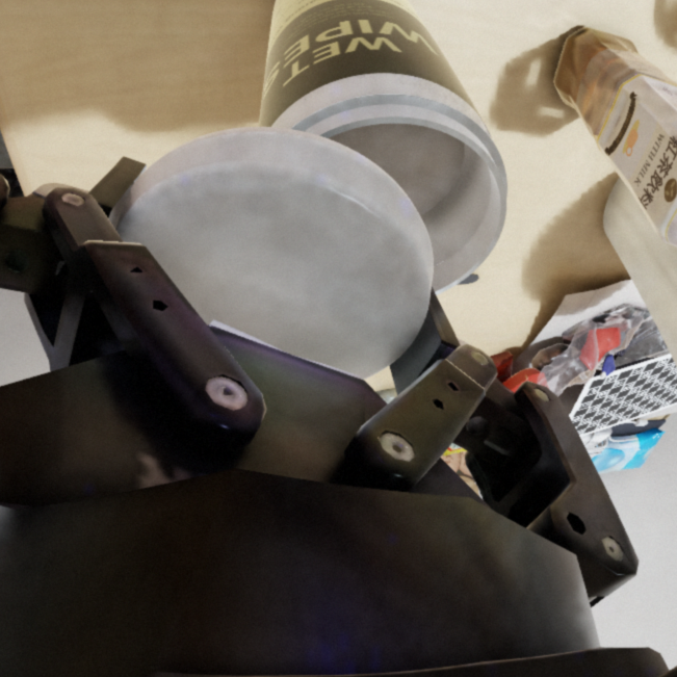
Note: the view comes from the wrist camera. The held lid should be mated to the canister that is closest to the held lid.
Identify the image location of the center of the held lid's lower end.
(272, 265)
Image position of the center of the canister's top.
(385, 228)
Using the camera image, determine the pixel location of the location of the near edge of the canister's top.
(388, 116)
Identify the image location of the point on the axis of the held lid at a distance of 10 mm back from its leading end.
(266, 291)
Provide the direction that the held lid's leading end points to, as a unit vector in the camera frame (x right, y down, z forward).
[0.10, -0.68, 0.72]
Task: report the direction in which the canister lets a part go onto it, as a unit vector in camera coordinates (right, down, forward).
[0.01, -0.72, 0.69]
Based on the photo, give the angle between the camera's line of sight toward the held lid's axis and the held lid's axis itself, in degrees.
43
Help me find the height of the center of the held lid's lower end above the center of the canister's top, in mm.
21.2
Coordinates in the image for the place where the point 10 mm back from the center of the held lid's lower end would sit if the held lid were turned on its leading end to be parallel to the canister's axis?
(270, 293)
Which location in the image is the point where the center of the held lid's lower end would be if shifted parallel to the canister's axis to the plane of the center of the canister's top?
(275, 215)
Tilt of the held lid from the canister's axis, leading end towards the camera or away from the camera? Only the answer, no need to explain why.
away
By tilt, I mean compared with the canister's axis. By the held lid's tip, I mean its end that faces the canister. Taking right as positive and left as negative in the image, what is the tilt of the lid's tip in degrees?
5°
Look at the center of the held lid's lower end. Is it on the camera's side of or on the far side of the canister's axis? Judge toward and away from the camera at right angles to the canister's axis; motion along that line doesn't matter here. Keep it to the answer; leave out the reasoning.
camera's side
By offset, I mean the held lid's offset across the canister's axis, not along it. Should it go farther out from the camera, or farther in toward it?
Farther out from the camera, 8.0 mm.
